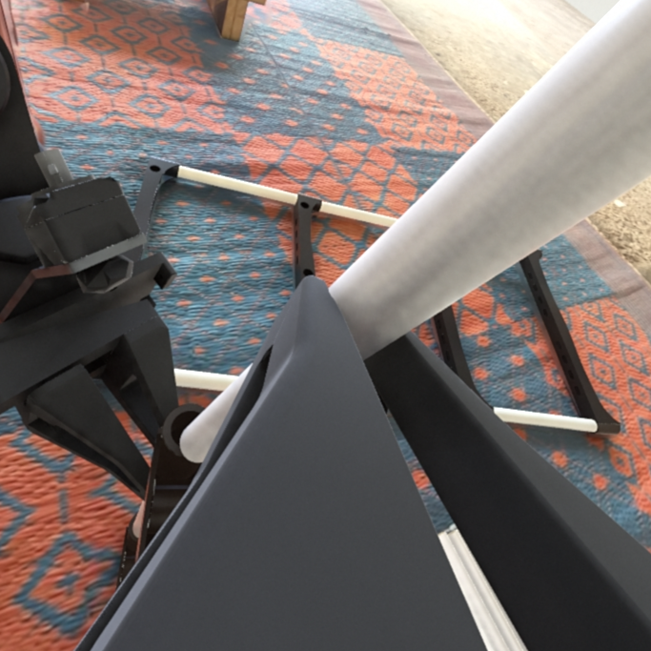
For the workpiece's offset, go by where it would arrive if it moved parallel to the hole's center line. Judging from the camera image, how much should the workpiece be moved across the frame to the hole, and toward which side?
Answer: 5 mm toward the left

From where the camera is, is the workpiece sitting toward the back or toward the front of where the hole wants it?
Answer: front

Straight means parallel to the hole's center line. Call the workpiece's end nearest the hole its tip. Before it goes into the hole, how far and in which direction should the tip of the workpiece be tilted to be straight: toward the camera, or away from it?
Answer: 5° toward the camera

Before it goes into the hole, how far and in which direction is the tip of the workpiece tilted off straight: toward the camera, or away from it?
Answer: 5° away from the camera

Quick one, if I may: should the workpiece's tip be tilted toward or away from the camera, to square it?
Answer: Toward

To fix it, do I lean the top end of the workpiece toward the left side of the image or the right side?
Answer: Left side
